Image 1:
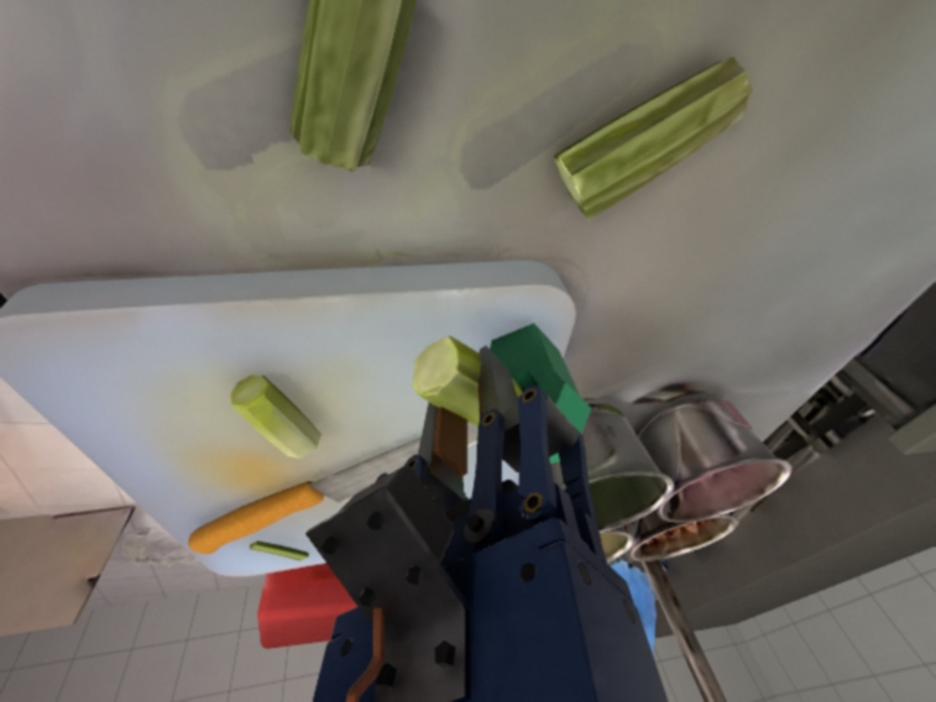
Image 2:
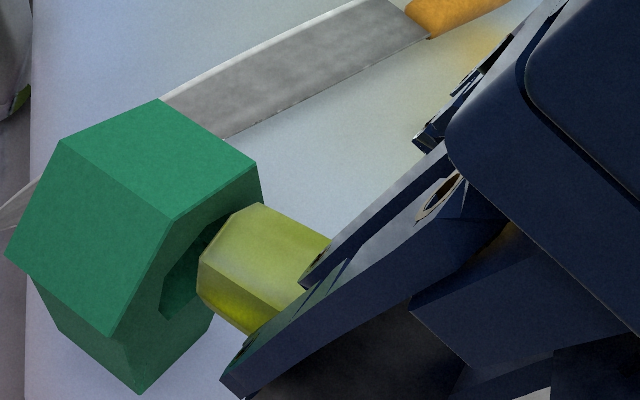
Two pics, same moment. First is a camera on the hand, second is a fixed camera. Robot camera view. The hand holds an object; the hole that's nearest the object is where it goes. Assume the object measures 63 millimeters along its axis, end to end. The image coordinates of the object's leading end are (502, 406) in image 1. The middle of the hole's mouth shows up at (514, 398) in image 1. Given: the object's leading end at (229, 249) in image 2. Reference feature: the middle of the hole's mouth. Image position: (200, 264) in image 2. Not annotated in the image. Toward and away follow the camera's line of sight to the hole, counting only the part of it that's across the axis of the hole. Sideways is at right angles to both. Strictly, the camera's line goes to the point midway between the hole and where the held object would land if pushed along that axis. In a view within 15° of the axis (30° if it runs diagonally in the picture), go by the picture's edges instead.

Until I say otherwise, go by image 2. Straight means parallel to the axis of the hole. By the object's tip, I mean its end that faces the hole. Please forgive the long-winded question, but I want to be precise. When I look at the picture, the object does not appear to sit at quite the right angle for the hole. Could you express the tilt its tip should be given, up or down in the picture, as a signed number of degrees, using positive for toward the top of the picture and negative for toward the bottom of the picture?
+2°
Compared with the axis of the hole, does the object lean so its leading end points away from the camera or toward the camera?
away
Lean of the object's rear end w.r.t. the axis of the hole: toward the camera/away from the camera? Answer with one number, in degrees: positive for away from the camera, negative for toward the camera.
-6
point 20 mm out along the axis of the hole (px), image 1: (495, 383)
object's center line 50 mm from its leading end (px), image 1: (451, 374)
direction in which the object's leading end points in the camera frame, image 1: [0.56, 0.41, 0.72]
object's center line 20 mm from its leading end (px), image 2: (288, 287)
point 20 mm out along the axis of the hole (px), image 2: (258, 305)
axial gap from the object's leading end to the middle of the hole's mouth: 4.5 mm
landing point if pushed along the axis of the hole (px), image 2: (216, 241)
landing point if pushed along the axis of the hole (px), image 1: (506, 409)
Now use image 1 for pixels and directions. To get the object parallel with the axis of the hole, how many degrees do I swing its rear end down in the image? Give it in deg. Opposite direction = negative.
-3
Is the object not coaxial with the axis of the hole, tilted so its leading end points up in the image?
yes
